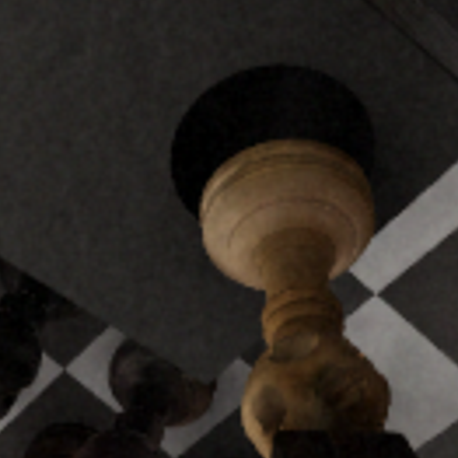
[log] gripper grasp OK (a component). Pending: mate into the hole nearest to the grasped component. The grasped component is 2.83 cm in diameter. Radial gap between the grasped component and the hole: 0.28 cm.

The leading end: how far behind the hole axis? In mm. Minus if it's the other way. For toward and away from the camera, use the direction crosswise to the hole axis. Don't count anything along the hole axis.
+7.1

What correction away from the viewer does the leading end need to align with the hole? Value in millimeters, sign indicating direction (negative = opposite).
-7.1

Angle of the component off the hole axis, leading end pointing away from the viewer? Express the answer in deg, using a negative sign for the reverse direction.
-8.7

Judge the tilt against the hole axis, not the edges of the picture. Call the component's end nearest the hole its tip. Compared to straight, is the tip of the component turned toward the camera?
Yes

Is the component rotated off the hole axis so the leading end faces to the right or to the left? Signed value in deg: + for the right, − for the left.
+2.6

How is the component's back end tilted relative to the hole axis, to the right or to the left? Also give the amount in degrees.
left, 2.6 deg
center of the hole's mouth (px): (272, 158)
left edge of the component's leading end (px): (201, 218)
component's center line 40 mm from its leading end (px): (312, 387)
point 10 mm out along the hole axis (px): (279, 191)
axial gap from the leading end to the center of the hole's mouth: 2.6 mm
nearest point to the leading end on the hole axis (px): (274, 167)
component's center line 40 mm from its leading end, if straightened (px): (318, 356)
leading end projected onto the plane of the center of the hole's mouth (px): (283, 193)
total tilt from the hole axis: 9.1 deg
